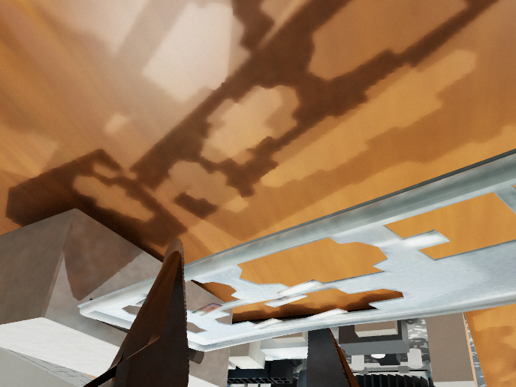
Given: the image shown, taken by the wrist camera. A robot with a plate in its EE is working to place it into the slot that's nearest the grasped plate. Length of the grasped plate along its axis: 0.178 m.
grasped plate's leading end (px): [145, 331]
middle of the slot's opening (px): [153, 335]
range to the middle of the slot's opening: 17.4 cm
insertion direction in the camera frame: [-0.84, 0.24, 0.49]
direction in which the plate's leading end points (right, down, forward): [-0.63, 0.31, 0.71]
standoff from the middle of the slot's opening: 8.5 mm
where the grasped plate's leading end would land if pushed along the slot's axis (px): [127, 334]
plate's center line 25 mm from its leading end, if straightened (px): [205, 323]
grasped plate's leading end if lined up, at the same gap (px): [171, 333]
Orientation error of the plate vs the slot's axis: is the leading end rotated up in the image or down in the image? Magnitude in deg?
down, 3°
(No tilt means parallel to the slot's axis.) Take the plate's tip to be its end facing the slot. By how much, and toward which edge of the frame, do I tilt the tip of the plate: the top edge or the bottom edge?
3° toward the top edge
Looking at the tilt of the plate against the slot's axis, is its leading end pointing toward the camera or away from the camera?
away
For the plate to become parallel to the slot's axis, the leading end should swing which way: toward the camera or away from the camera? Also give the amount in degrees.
toward, 18°
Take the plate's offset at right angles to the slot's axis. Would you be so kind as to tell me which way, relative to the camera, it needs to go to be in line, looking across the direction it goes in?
Away from the camera
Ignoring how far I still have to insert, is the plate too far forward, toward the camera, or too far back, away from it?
It's too far forward.
